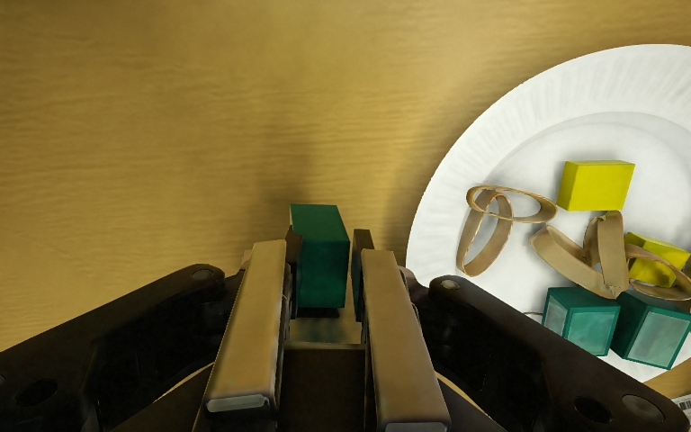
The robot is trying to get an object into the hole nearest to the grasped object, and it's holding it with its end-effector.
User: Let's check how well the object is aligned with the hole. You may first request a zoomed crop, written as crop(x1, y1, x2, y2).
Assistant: crop(220, 160, 400, 340)
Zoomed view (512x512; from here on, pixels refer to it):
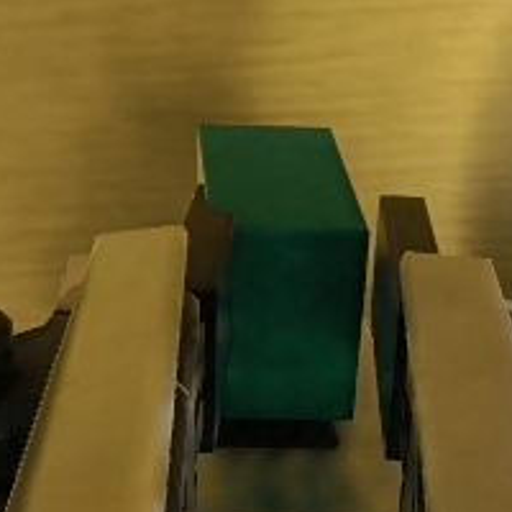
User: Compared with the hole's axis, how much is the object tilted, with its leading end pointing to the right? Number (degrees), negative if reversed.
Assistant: 1
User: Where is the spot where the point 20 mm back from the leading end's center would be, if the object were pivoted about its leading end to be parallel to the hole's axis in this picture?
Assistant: [272, 243]
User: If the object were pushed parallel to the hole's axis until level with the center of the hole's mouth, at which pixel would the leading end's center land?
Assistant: [270, 382]
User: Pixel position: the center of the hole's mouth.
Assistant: [243, 381]
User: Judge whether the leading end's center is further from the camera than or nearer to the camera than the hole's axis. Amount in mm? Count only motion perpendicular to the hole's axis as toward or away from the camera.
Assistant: 0.5 mm nearer
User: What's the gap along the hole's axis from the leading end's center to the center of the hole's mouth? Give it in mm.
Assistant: 5.4 mm
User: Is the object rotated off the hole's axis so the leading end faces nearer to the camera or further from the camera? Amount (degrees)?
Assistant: 10° further
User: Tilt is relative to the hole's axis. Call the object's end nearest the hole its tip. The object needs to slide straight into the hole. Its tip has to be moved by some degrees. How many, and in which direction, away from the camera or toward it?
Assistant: 10 degrees, toward the camera.
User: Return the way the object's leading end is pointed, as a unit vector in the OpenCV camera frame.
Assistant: [-0.04, 0.87, 0.49]
